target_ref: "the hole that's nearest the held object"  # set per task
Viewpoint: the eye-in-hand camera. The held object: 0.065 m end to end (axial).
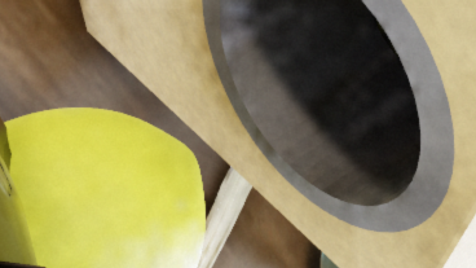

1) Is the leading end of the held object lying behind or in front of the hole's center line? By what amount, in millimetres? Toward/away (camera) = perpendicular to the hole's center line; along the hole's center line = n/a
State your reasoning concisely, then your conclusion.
Leading end at (192,155), hole at (304,86)
Gap along the axis ≈ 20.8 mm
Pushed straight in, it lands at (282,97)
Its miss has a component of 24.8 px away from the viewer
Scale that way ≈ 2.98 px/mm
Offset = 24.8 / 2.98 = 8.3 mm
=> 8.3 mm behind
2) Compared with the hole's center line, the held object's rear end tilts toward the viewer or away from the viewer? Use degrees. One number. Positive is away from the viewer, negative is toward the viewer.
1
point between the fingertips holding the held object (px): (14,263)
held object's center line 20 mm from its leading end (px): (102,214)
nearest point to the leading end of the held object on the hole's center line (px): (209,149)
